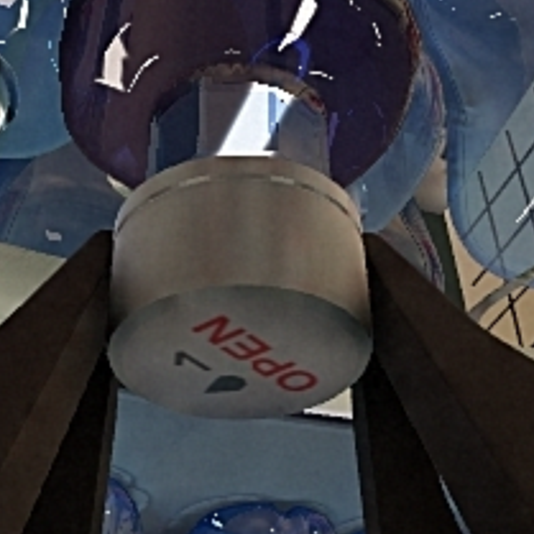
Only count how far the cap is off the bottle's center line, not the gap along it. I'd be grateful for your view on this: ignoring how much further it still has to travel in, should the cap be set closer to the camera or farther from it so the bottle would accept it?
farther
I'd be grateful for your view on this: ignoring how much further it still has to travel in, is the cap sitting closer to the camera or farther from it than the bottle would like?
closer
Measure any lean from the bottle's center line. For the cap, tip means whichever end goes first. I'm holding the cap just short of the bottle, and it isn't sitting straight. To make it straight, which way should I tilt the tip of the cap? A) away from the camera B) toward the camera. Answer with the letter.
A
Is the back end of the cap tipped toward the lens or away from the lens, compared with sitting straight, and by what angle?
Away from the lens, 2°
